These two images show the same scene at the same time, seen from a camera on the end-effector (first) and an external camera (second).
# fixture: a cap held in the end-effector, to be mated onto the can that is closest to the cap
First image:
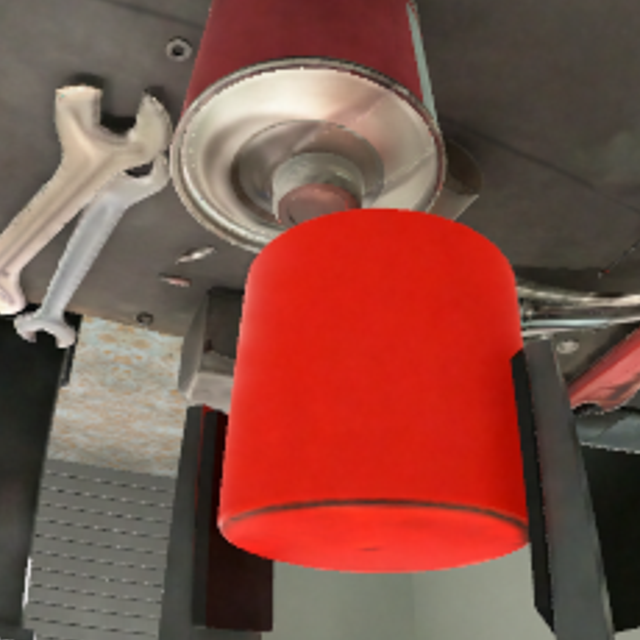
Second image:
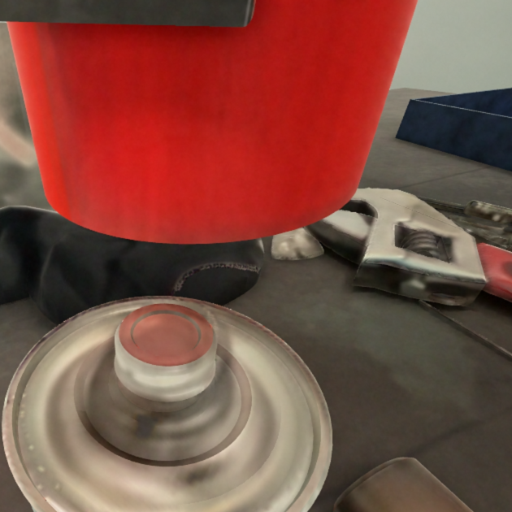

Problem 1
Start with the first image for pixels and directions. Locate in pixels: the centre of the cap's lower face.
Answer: (380, 300)
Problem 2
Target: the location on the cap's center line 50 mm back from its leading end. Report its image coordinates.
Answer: (378, 538)
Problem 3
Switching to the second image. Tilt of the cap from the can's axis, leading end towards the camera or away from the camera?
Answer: away
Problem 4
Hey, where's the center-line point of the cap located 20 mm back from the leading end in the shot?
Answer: (195, 37)
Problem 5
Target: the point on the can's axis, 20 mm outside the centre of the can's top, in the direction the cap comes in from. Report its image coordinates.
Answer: (168, 248)
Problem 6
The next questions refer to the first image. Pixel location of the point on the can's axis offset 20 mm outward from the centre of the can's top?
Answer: (317, 278)
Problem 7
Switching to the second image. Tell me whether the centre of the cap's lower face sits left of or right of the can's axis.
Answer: right
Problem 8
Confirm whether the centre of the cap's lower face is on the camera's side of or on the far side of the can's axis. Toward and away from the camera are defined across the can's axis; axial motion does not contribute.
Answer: far side
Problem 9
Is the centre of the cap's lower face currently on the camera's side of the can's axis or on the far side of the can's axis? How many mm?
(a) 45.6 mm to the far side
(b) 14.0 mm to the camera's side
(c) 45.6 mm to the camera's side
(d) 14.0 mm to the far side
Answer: d
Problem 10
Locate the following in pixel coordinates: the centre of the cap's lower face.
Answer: (191, 167)
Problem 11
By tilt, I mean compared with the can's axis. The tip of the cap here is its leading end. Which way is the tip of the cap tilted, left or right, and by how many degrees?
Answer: Right, 2 degrees
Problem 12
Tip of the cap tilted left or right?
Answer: Right
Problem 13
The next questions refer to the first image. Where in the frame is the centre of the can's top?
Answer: (318, 211)
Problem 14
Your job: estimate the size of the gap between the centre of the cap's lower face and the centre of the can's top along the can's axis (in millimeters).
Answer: 29.9 mm
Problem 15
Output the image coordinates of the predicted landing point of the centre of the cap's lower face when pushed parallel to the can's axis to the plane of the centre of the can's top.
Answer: (374, 196)
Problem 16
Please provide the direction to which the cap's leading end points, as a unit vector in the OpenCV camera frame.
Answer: [0.02, -0.82, 0.57]
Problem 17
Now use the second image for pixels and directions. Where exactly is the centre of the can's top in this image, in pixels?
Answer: (165, 331)
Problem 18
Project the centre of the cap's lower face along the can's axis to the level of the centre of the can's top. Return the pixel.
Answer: (182, 293)
